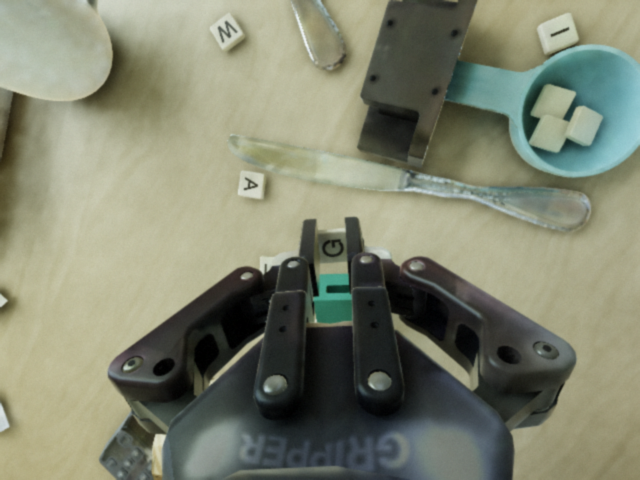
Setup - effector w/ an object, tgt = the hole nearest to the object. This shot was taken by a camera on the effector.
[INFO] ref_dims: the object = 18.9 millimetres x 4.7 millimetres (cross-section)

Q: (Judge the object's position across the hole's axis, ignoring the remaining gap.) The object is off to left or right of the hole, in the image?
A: Left
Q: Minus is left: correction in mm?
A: 3.5 mm
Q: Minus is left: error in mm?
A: -3.5 mm
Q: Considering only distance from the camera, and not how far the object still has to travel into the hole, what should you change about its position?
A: Move it farther from the camera
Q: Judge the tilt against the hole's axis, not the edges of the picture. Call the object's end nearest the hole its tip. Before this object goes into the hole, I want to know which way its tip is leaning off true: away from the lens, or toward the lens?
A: Toward the lens
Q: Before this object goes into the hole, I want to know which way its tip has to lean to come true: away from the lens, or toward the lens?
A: Away from the lens
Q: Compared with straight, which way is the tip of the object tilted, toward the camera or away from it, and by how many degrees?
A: Toward the camera, 6°
